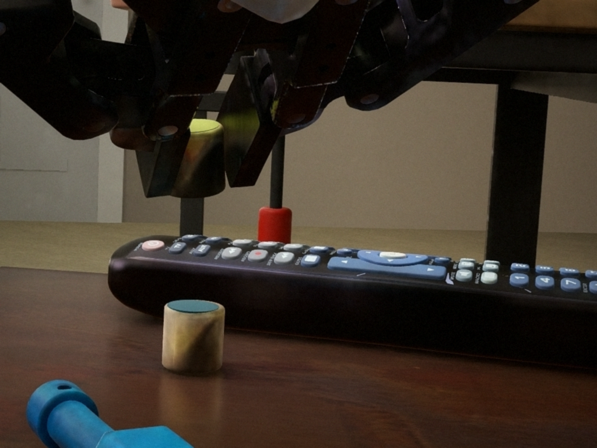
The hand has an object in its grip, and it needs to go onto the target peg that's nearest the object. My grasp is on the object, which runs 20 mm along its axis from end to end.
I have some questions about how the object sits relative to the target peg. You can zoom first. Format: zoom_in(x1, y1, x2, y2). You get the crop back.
zoom_in(70, 110, 370, 410)
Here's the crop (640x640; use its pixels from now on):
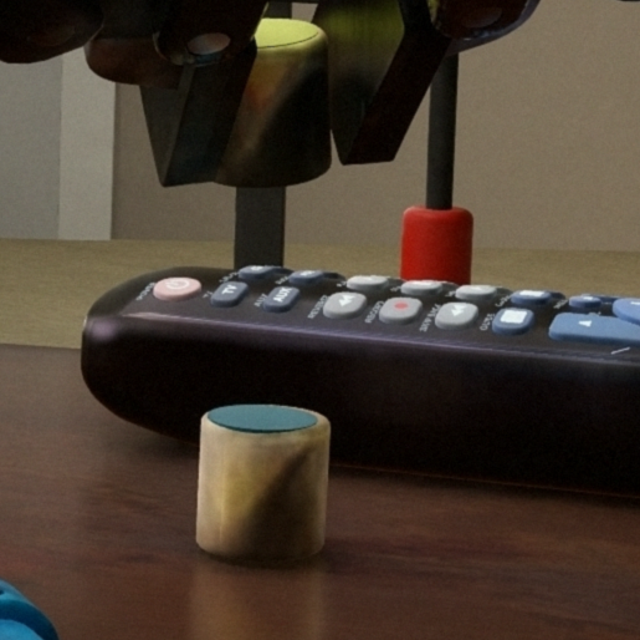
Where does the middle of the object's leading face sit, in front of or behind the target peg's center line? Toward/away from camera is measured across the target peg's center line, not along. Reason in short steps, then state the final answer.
Leading end at (264, 169), target peg at (266, 415)
Gap along the axis ≈ 34.9 mm
Pushed straight on, it lands at (252, 418)
Its miss has a component of 4.2 px toward the viewer
Scale that way ≈ 1.53 px/mm
Offset = 4.2 / 1.53 = 2.7 mm
Final answer: In front
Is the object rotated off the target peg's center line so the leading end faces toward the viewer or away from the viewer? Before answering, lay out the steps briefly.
If it were straight, the object would be seen about 84° from end-on
It's seen about 73° from end-on
Its upper end leans 84 - 73 = 11° toward the viewer, so its leading end points away from the viewer
Final answer: Away
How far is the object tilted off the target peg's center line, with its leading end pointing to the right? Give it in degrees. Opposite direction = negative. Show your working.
Leading end at (264, 169)
10 mm back along its center line: (261, 99)
If it were straight, that would be at (268, 97)
The difference has a component of 6.2 px to the left
At about 7.36 px/mm, that's 6.2 / 7.36 = 0.8 mm
Its upper end leans asin(0.8 / 10) = 5° that way, so its leading end points to the right
Final answer: 5
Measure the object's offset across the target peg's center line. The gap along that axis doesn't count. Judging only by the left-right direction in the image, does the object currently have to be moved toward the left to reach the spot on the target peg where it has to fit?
No
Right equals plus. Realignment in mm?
1.9 mm
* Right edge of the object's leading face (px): (332, 168)
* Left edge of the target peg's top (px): (201, 412)
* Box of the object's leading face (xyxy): [197, 150, 331, 190]
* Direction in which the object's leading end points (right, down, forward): [0.01, 0.94, 0.33]
